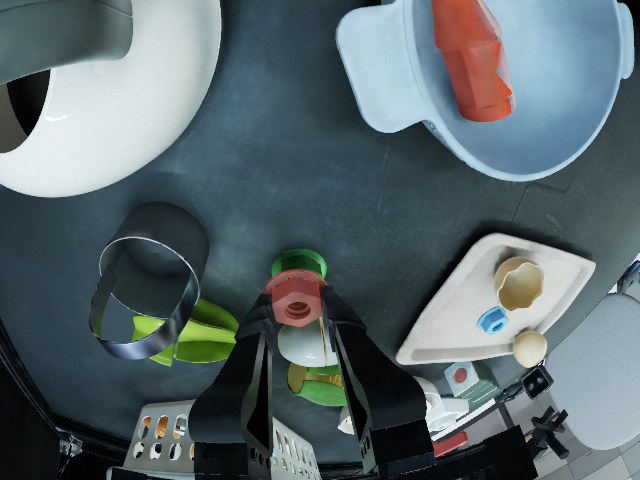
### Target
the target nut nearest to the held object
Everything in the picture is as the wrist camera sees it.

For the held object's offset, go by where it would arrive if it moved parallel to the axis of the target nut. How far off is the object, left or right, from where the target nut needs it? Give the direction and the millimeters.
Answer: 3.2 mm left
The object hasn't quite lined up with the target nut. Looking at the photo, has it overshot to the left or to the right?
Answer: It has overshot to the left.
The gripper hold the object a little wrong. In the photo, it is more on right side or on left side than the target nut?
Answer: Left side
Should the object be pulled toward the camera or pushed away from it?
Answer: pushed
